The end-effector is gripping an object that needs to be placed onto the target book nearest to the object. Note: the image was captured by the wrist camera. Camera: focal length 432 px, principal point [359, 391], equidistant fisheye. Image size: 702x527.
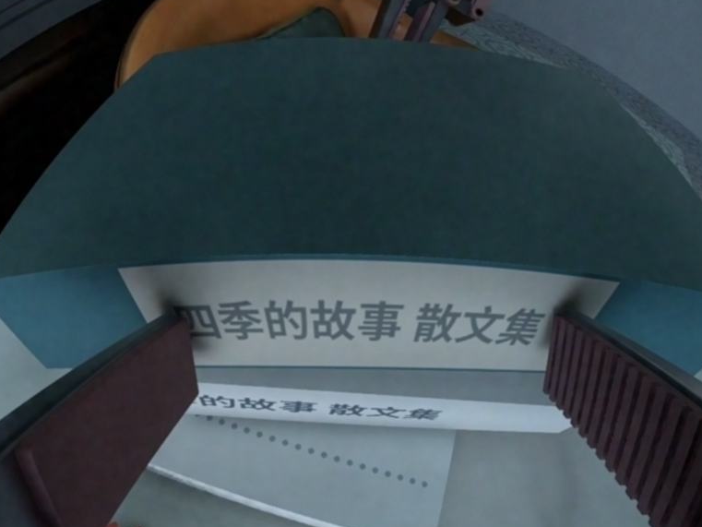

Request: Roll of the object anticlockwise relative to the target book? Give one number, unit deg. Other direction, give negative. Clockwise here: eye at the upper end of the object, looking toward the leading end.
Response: -1
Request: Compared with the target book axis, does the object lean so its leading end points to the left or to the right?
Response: right
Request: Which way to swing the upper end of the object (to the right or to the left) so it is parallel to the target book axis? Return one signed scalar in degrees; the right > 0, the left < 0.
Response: 10
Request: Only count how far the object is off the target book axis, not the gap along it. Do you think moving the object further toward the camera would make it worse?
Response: Yes
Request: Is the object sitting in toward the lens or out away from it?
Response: in
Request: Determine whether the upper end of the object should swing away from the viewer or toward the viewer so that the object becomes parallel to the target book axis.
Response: toward
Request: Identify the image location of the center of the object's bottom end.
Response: [380, 197]
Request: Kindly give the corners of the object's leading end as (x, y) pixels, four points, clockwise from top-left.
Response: [170, 123], [566, 139], [691, 378], [46, 368]
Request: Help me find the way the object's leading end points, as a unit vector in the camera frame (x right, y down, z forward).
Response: [-0.04, 0.47, 0.88]
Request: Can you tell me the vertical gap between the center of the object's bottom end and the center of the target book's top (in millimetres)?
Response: 36.7
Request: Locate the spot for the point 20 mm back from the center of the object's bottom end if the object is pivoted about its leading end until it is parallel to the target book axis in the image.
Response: [394, 157]
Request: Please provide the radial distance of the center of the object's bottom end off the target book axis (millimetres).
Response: 11.7
